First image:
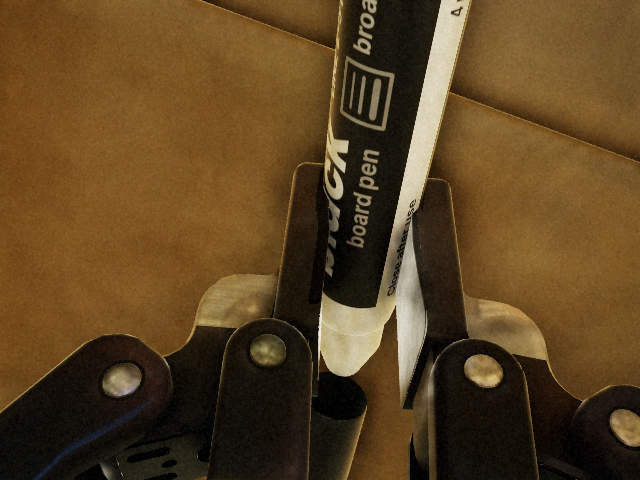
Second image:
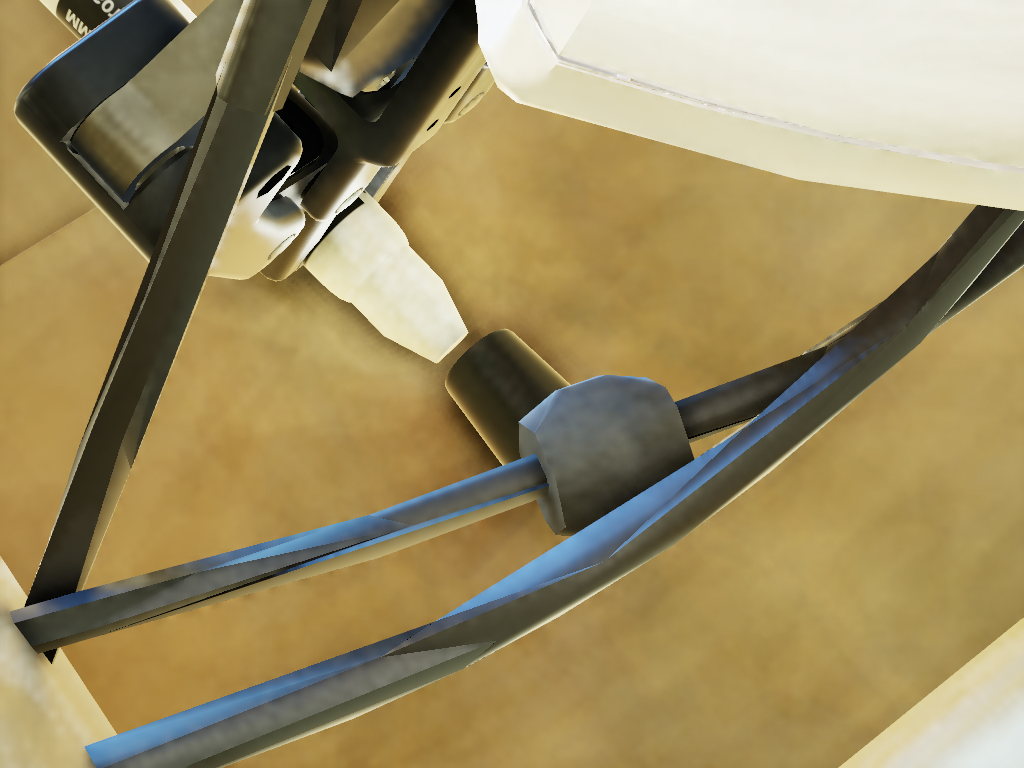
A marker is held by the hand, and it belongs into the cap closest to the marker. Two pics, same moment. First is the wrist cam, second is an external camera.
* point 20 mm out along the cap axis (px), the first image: (359, 329)
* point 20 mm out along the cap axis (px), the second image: (407, 281)
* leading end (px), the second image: (452, 347)
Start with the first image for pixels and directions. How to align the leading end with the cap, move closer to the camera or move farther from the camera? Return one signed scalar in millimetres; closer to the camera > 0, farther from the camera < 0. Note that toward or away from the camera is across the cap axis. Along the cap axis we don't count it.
4.5
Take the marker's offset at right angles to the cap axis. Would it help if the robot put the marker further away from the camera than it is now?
No
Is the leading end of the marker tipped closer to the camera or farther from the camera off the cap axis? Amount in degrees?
farther, 14°
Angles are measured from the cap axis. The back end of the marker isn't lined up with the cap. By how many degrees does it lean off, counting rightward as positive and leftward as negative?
-6°
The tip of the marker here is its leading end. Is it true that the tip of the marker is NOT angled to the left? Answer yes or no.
yes
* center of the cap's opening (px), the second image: (479, 360)
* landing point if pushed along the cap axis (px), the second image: (475, 373)
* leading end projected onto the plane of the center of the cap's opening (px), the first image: (335, 382)
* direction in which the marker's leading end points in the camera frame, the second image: [0.70, 0.71, -0.04]
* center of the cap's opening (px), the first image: (335, 396)
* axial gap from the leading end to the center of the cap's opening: 6.5 mm
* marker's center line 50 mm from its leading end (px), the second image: (257, 149)
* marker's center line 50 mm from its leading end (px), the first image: (372, 191)
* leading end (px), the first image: (343, 361)
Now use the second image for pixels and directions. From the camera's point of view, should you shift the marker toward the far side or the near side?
The near side
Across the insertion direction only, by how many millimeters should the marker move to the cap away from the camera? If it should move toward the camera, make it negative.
-4.1 mm
